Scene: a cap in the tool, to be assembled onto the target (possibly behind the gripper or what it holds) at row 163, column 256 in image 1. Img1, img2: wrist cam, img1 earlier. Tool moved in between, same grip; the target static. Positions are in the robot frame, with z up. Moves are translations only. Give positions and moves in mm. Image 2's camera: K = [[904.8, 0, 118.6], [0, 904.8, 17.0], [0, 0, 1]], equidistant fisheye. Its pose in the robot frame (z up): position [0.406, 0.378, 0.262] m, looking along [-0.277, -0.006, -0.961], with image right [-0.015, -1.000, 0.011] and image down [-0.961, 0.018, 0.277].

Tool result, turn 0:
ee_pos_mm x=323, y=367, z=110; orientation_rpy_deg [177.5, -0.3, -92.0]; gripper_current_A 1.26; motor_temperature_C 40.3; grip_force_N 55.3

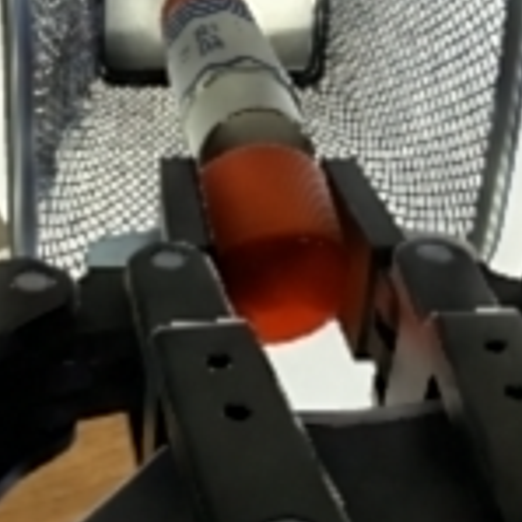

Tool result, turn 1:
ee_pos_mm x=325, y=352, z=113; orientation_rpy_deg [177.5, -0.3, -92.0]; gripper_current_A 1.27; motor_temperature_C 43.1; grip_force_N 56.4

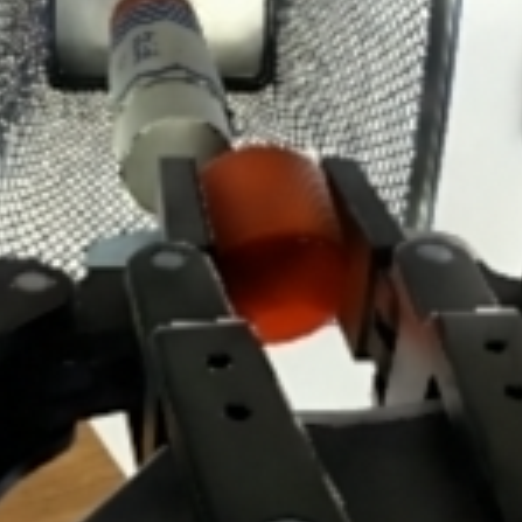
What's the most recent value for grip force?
56.4 N

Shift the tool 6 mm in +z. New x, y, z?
x=325, y=352, z=119

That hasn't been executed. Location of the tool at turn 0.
x=323, y=367, z=110
